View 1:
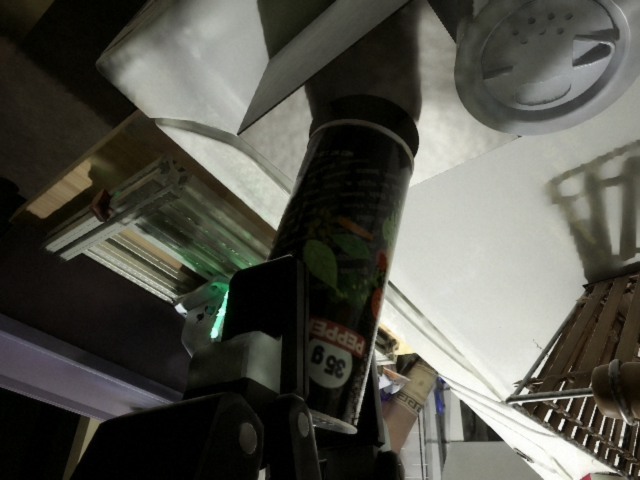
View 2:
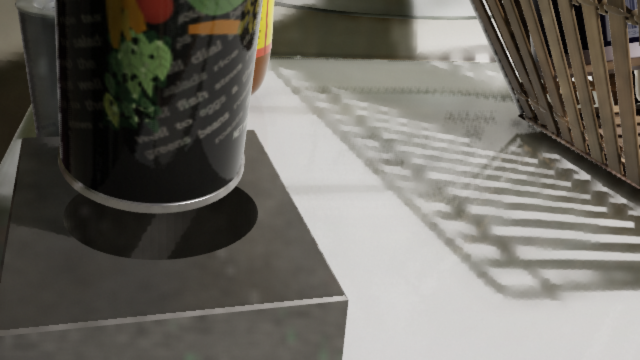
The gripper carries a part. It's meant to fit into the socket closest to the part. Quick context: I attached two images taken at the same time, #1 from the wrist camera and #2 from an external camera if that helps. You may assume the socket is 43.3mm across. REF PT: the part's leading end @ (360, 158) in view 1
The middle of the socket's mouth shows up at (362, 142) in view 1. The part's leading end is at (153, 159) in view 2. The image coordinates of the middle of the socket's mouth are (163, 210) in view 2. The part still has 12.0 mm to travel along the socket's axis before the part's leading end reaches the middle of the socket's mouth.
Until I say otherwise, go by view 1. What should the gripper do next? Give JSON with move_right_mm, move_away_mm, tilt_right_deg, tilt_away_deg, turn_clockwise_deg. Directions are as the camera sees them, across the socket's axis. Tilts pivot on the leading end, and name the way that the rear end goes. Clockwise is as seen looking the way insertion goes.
{"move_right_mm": 0.0, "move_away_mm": 2.5, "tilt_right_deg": 5, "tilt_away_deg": -9, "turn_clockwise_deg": 0}
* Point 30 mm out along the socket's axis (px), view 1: (353, 198)
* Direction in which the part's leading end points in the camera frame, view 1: [0.27, -0.85, 0.45]
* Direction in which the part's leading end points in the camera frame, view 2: [-0.16, 0.82, 0.55]
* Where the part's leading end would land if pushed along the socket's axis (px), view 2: (154, 207)
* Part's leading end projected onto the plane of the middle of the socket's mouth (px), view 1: (363, 137)
